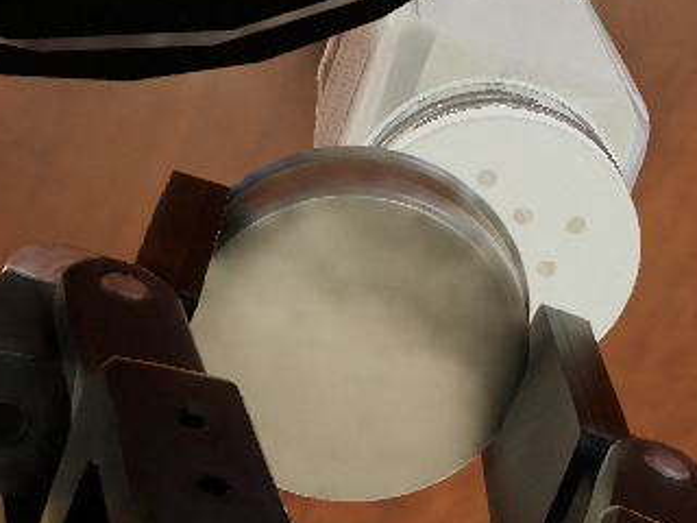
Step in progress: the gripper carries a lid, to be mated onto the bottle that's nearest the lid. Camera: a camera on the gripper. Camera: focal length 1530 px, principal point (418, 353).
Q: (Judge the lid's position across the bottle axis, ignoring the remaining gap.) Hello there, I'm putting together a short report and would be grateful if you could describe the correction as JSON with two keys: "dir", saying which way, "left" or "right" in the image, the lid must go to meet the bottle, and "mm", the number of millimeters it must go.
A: {"dir": "right", "mm": 19.0}

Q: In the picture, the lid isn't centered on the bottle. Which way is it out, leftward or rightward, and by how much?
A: Leftward, 19.0 mm

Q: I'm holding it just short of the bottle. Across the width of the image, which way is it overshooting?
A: To the left.
